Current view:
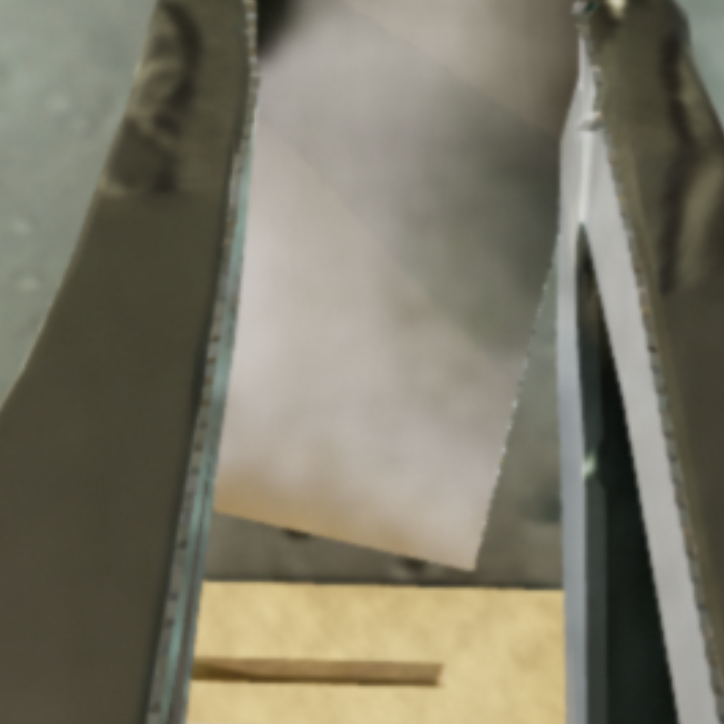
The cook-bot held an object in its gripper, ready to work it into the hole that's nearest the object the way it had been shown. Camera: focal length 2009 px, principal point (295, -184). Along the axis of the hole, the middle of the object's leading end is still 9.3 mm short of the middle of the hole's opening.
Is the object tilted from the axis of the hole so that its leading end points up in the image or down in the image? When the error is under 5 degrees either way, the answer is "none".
down
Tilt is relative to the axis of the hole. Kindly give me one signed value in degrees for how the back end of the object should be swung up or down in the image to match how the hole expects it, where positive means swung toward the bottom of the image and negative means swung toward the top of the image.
+10°
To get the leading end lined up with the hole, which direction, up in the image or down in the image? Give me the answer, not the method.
down
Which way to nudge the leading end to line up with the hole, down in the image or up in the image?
down
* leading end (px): (343, 535)
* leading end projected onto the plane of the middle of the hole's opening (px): (338, 564)
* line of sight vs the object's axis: 26 degrees
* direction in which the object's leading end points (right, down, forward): [-0.05, 0.71, 0.70]
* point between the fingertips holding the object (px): (418, 15)
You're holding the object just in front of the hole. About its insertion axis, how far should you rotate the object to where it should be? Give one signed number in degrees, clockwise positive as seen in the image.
-12°
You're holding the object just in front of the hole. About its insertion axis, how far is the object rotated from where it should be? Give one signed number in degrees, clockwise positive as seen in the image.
+12°
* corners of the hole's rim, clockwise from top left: (175, 655), (445, 662), (446, 687), (174, 680)
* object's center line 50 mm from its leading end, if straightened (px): (378, 325)
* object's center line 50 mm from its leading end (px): (392, 206)
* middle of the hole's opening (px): (310, 671)
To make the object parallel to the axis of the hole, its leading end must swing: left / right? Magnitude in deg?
right, 1 degree
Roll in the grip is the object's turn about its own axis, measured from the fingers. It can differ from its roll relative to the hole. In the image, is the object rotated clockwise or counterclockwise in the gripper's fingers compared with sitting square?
clockwise
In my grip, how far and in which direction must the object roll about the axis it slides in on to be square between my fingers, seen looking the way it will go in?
9° counterclockwise
